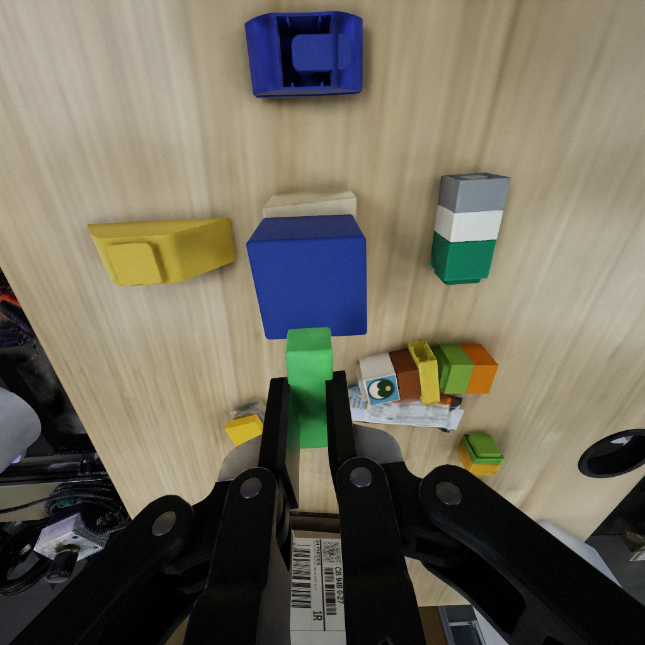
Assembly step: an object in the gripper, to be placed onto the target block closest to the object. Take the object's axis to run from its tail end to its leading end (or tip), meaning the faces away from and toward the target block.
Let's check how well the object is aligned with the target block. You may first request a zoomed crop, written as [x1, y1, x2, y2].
[160, 200, 440, 480]
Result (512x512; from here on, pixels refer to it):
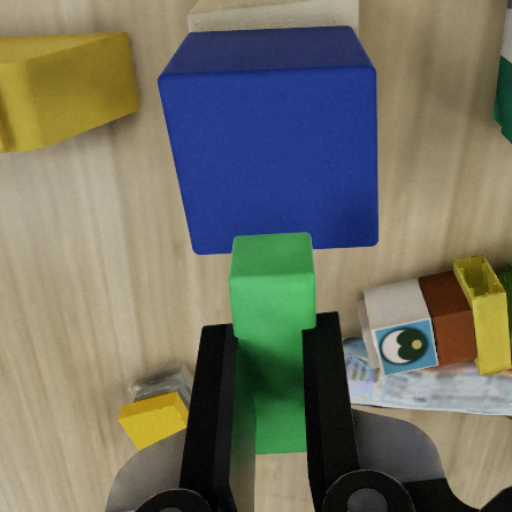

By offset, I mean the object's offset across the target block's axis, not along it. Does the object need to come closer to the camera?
Yes.

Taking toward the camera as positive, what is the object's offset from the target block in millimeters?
-22 mm

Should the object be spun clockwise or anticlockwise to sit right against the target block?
anticlockwise

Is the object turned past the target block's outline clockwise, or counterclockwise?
clockwise

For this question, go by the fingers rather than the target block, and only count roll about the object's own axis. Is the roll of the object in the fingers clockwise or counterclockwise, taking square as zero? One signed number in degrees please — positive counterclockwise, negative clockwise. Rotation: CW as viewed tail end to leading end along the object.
-5
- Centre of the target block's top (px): [277, 171]
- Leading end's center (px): [277, 325]
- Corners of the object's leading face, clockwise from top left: [232, 233], [310, 230], [315, 401], [250, 405]
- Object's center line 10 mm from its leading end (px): [278, 357]
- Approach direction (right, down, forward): [-0.04, -0.51, 0.86]
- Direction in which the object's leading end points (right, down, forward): [-0.04, -0.51, 0.86]
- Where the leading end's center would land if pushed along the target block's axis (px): [276, 242]
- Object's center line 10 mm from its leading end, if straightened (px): [278, 357]
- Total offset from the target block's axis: 22 mm
